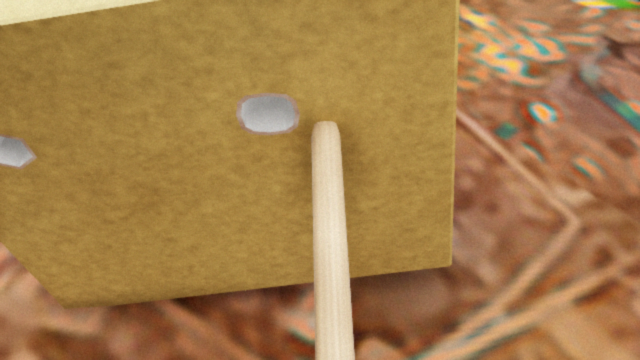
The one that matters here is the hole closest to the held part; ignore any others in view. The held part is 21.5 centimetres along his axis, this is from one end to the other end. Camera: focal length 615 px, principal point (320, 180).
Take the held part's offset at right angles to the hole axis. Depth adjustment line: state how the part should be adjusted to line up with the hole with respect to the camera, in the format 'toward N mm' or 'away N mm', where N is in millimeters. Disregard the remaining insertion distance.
toward 3 mm
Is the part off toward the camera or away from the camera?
away from the camera
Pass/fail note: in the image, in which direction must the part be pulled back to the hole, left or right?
Left
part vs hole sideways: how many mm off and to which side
10 mm, right
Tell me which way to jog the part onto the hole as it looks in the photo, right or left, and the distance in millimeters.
Left, 10 millimeters
